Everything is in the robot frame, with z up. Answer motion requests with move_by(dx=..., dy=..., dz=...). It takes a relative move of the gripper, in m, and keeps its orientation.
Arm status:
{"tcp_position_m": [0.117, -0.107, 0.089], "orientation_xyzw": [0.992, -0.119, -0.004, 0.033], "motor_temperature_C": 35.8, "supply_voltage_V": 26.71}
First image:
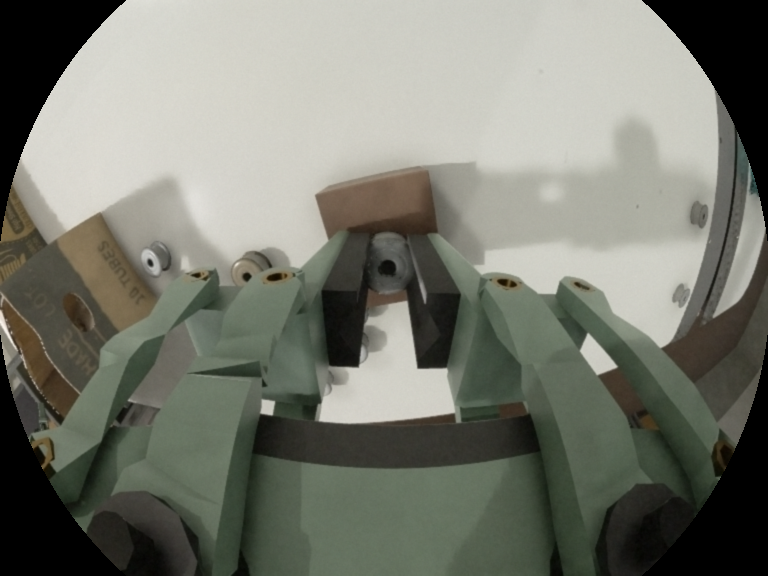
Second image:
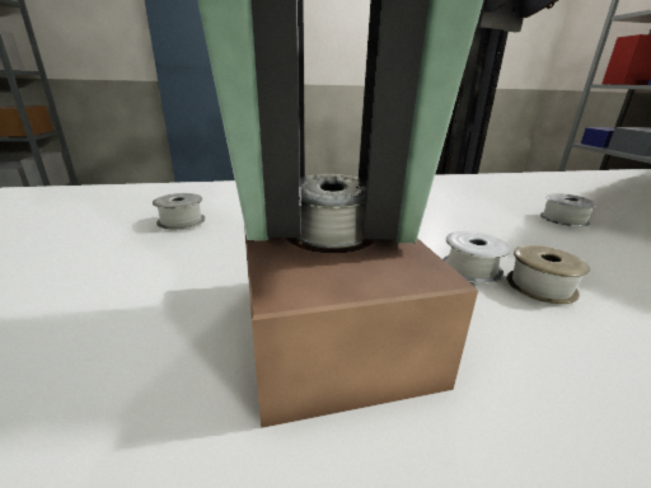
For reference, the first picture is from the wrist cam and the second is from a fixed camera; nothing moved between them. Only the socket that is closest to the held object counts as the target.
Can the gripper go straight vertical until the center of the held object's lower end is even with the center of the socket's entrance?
move_by(dx=0.000, dy=0.000, dz=-0.001)

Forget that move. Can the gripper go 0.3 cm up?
move_by(dx=0.000, dy=0.000, dz=0.003)
